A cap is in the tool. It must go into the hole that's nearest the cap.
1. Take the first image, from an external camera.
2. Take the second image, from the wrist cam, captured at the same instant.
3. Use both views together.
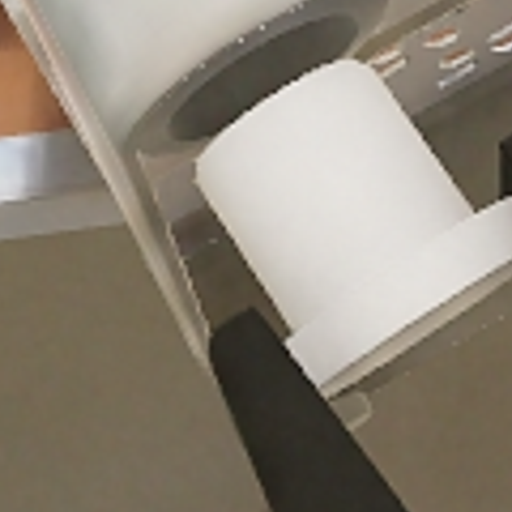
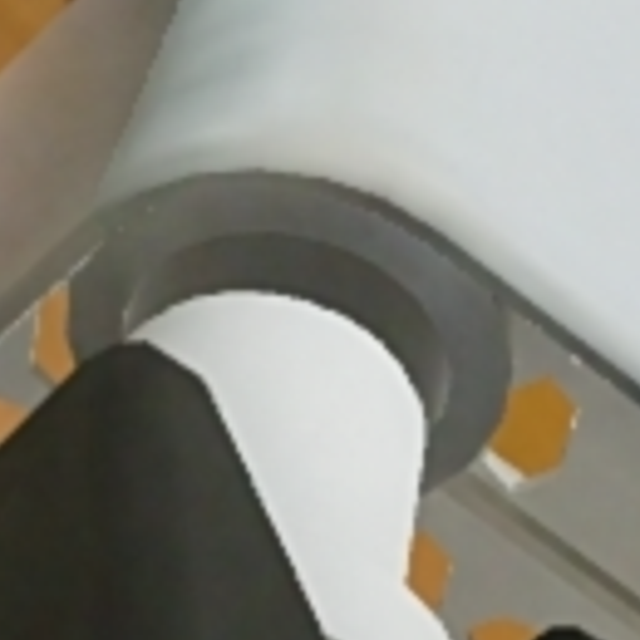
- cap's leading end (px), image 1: (276, 114)
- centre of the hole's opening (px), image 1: (263, 78)
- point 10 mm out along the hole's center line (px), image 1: (345, 212)
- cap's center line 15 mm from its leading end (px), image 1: (413, 317)
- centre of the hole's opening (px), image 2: (284, 360)
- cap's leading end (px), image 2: (268, 394)
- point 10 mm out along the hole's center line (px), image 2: (236, 551)
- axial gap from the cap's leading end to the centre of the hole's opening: 2.6 mm
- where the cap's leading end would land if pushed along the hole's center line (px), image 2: (280, 349)
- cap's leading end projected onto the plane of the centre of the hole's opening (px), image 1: (256, 80)
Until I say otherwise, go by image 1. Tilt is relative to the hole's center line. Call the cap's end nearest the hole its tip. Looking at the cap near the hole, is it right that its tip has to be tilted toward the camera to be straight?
No
